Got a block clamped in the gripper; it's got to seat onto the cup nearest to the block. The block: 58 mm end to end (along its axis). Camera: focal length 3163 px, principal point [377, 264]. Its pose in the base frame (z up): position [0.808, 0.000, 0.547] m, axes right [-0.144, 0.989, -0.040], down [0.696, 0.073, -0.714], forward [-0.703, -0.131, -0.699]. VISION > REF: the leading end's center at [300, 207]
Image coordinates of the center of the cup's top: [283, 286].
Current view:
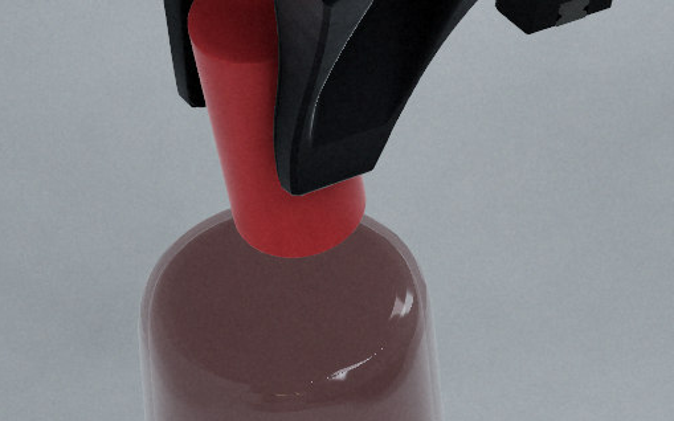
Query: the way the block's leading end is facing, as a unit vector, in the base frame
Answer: [-0.11, 0.07, -0.99]
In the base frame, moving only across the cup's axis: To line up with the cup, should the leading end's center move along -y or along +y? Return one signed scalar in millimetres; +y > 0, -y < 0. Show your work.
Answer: Move right ≈ -4.8 mm, along [-0.22, 0.98, 0.00]
Move farther from the camera ≈ -19.2 mm, along [-0.98, -0.22, 0.00]
y: -4.8 × 0.98 + -19.2 × -0.22 = -0.5 mm
Answer: -0.5
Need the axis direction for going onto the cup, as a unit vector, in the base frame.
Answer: [0.00, 0.00, -1.00]
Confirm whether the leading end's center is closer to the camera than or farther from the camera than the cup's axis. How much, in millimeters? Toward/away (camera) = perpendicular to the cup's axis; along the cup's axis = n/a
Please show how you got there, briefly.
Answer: Leading end at [300, 207], cup at [283, 286]
Gap along the axis ≈ 3.4 mm
Pushed straight on, it lands at [301, 219]
Its miss has a component of 64.8 px farther from the camera
Scale that way ≈ 3.37 px/mm
Offset = 64.8 / 3.37 = 19.2 mm
Answer: Farther, 19.2 mm
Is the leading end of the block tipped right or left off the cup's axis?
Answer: Right
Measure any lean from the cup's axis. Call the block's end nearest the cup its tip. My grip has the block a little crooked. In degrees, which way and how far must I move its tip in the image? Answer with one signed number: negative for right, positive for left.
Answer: 5°
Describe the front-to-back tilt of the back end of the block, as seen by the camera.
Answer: Leaning toward the camera
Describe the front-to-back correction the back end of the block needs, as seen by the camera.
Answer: Leaning away from the camera
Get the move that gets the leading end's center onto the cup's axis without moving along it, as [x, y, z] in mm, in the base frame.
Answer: [19.8, -0.5, 0.0]
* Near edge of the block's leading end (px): [305, 258]
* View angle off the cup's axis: 45°
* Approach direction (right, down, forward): [0.04, 0.71, 0.70]
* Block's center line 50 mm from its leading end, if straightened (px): [285, 23]
